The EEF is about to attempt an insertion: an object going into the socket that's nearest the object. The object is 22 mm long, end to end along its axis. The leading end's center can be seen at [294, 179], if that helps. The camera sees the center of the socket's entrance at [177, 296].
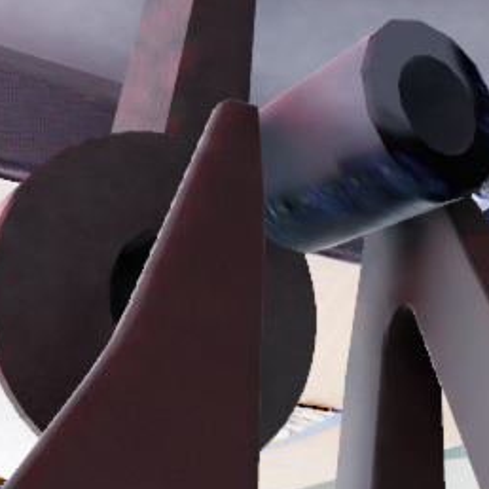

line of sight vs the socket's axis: 31.4°
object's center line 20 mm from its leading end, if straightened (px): [432, 103]

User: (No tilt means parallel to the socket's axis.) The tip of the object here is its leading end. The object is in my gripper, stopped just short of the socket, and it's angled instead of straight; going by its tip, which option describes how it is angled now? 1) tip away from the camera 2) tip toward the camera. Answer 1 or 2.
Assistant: 1

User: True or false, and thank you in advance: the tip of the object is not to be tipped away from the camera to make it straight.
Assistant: True
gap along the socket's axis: 31 mm
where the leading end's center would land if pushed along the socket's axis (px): [154, 257]
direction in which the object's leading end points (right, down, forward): [-0.64, 0.29, 0.72]
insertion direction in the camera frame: [-0.68, 0.32, 0.66]

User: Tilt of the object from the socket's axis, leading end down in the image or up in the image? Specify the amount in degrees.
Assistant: up, 0.4°
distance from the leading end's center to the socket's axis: 6 mm
